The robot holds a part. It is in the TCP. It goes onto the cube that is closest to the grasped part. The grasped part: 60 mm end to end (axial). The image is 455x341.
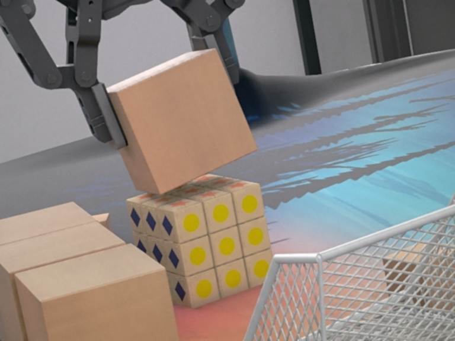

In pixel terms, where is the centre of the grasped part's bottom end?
[195, 170]

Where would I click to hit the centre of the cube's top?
[191, 190]

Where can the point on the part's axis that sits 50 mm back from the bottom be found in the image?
[160, 87]

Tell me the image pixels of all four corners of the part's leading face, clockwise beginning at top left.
[135, 190], [228, 147], [259, 149], [160, 195]

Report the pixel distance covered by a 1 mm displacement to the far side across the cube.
0.4

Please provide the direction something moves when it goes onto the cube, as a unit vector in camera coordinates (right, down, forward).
[0.18, 0.96, 0.21]

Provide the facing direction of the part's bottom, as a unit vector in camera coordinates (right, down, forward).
[0.39, 0.91, 0.14]

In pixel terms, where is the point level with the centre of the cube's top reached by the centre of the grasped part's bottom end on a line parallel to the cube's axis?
[199, 189]

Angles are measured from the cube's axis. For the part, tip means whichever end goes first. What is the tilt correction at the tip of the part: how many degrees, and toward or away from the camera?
4.3° away from the camera

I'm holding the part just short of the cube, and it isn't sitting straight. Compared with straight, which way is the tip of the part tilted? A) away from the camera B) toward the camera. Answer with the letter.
B

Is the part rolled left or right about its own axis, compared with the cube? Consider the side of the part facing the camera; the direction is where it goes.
left

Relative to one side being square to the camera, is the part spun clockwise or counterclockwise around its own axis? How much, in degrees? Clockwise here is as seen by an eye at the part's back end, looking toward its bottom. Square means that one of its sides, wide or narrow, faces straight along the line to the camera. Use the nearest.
counterclockwise, 12.8°

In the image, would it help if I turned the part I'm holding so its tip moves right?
No

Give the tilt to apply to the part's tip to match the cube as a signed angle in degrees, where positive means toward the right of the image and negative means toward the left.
-12.2°

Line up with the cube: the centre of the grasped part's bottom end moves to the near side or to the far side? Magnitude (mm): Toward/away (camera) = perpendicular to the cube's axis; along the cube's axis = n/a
Hard to tell from this view: somewhere between 6.0 mm to the near side and 5.0 mm to the far side. A closer look or another angle would help.

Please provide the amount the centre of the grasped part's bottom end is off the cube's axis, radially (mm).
4.3 mm
